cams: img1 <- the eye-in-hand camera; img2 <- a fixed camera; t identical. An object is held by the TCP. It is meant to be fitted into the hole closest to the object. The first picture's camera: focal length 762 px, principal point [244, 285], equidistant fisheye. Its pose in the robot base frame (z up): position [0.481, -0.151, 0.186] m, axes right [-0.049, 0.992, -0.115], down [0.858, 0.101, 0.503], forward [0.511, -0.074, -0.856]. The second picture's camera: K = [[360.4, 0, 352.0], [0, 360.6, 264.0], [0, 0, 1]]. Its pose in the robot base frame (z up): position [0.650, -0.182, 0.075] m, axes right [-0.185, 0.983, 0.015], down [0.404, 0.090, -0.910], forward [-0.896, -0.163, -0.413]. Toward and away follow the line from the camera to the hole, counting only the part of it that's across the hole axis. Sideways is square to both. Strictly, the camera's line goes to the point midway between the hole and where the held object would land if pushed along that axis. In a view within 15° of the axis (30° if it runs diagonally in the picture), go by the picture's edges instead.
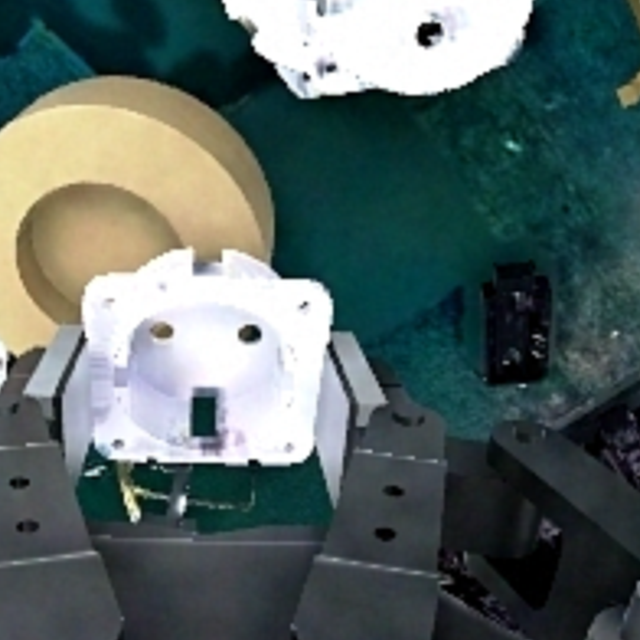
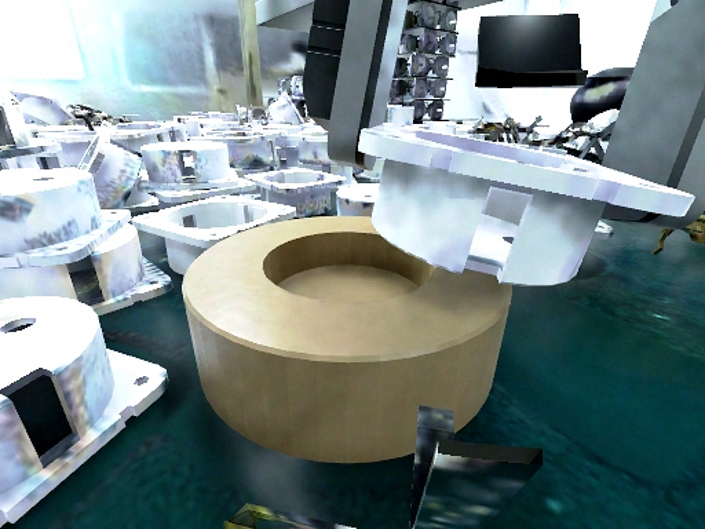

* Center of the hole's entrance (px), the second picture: [348, 259]
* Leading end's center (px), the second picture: [467, 239]
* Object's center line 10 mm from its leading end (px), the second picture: [482, 192]
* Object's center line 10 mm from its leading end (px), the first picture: [205, 356]
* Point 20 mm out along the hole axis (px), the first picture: [73, 313]
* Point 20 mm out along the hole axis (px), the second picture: [349, 179]
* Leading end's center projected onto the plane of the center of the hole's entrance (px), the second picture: [460, 282]
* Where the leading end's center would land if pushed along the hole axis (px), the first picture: [213, 305]

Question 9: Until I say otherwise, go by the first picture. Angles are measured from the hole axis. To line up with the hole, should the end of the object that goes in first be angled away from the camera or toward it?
toward

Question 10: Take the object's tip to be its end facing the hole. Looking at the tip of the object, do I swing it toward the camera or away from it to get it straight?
Toward
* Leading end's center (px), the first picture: [206, 330]
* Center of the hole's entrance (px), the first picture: [99, 266]
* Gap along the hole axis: 0.0104 m

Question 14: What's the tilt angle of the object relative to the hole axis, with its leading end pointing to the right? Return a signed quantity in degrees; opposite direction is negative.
-8

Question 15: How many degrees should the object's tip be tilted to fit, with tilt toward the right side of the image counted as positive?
8°

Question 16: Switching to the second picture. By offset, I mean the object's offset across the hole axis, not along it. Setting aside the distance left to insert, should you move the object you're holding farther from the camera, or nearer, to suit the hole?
Farther

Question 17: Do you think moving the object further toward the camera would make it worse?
Yes
